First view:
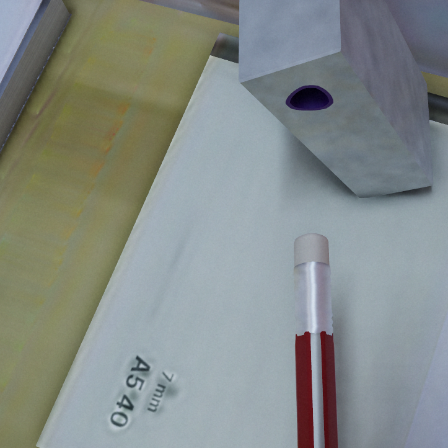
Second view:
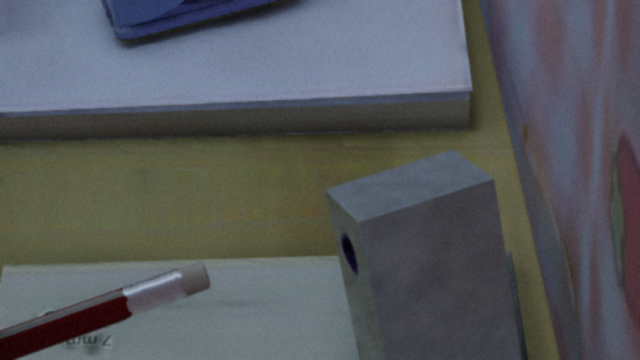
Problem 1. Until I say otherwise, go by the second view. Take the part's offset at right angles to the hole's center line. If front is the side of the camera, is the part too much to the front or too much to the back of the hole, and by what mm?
Too much to the front, 6.7 mm.
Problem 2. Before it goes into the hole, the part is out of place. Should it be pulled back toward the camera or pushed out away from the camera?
Pushed out
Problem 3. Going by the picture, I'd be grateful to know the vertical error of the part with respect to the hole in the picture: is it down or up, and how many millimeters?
Up, 5.8 mm
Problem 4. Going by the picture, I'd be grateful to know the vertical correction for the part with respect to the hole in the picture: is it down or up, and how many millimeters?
Down, 5.8 mm
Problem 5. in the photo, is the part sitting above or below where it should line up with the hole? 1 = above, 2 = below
1
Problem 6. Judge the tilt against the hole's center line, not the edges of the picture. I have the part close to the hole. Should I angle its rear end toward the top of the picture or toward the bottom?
Top
